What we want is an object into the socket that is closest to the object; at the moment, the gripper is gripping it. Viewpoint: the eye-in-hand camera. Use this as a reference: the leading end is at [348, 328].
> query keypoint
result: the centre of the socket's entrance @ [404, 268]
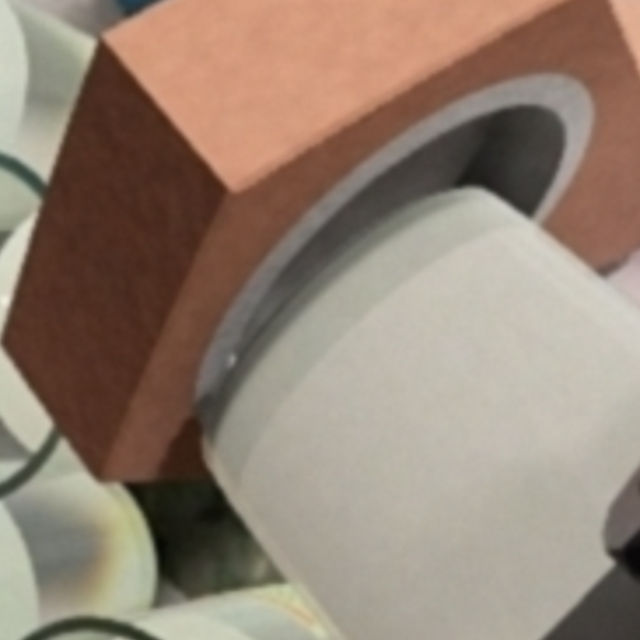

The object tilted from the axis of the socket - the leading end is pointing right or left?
left
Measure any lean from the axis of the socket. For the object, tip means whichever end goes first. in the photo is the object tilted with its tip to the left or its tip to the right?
left
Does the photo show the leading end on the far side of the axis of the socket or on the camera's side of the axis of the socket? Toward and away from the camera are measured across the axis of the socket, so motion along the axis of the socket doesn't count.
camera's side
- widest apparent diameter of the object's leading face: 391 px
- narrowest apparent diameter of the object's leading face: 124 px
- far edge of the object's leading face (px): [387, 363]
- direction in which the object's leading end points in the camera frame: [-0.69, -0.71, 0.12]
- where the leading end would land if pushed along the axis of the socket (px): [338, 316]
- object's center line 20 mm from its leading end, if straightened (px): [443, 436]
